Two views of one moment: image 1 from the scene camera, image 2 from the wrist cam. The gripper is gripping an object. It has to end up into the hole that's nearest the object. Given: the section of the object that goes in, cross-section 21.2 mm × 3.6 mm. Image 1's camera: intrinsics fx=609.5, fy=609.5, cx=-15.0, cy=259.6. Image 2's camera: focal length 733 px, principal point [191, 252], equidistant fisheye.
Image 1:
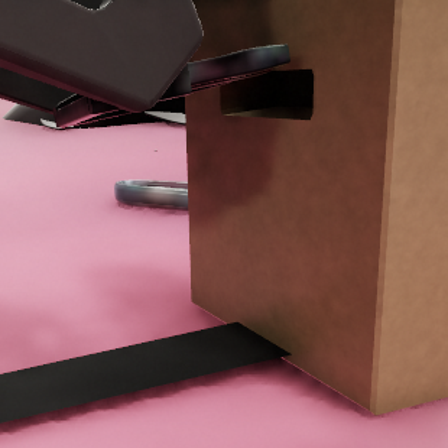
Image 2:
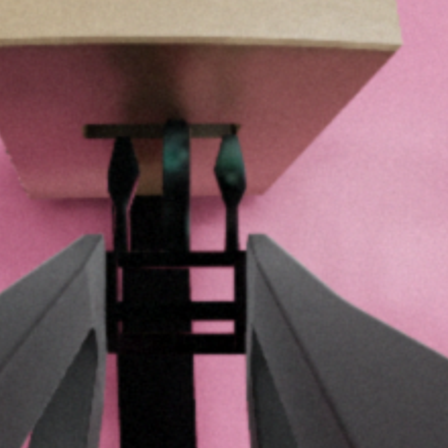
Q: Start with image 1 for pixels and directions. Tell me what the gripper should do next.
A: Swing the object's back end 3° toward the top of the picture and 2° toward the viewer, pivoting on its leading end. Twist it 9° clockwise, as seen from its back end. Shift the object 5.2 mm toward the bottom of the picture and 2.4 mm away from the viewer. Then push it straight in.
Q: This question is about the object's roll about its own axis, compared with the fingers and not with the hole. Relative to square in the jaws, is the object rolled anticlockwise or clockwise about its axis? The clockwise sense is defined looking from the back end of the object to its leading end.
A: anticlockwise
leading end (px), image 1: [268, 62]
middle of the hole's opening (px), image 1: [261, 94]
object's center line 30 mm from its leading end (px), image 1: [102, 97]
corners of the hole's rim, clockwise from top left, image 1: [219, 73], [314, 68], [312, 120], [220, 115]
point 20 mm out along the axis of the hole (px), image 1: [156, 110]
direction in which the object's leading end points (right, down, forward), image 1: [0.97, -0.23, 0.12]
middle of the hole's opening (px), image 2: [161, 131]
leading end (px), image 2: [176, 121]
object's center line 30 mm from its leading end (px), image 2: [176, 316]
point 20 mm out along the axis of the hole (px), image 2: [165, 253]
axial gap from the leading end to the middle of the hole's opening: 0.2 mm
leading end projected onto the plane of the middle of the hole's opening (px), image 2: [176, 120]
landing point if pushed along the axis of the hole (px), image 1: [269, 62]
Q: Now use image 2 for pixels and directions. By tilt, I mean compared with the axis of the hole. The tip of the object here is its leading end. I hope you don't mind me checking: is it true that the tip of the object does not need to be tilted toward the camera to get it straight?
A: Yes
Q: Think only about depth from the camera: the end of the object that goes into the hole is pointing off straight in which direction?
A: Toward the camera
